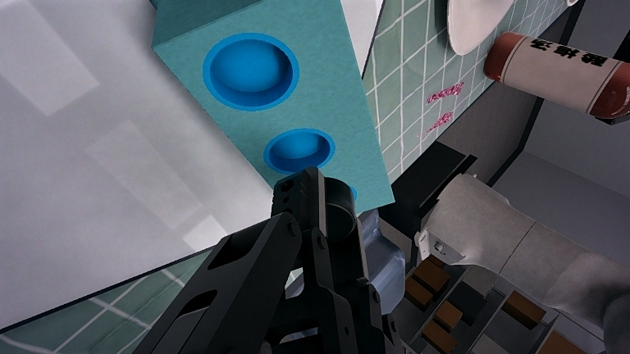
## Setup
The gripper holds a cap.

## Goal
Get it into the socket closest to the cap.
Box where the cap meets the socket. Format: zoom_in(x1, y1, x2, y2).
zoom_in(200, 100, 360, 260)
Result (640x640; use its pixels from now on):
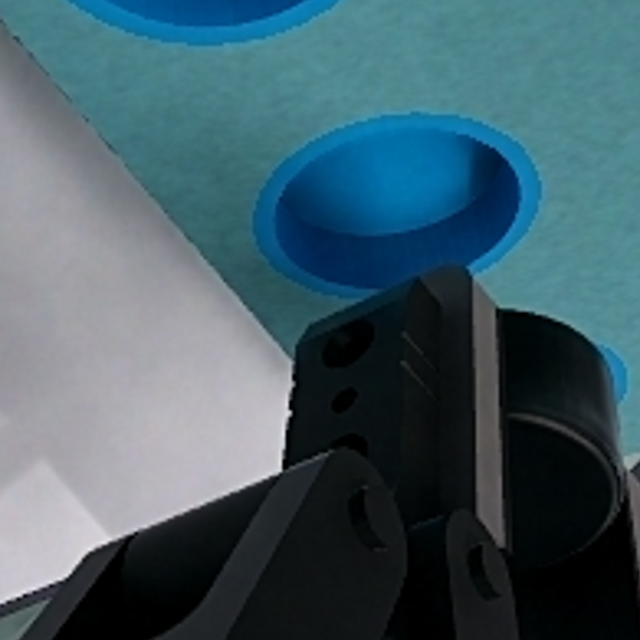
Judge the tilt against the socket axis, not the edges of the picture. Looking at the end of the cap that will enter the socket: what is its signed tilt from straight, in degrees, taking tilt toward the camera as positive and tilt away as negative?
-12.1°
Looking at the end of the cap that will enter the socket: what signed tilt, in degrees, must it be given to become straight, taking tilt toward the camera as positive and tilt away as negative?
12.1°
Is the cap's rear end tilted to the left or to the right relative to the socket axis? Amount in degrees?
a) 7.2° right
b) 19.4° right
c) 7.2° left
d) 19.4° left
c
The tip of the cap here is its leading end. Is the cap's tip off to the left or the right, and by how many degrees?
The right, 7.2°
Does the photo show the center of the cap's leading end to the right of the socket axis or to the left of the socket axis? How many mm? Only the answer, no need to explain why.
6.9 mm right
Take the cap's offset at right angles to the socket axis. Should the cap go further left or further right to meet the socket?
left
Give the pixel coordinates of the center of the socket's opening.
(398, 214)
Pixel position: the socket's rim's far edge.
(414, 284)
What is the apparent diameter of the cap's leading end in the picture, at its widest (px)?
249
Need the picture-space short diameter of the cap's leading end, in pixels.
168
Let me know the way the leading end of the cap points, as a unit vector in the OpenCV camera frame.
[-0.02, -0.69, 0.72]
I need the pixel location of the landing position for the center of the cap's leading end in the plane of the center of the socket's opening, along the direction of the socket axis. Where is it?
(448, 205)
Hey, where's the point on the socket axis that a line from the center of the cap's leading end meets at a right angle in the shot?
(434, 406)
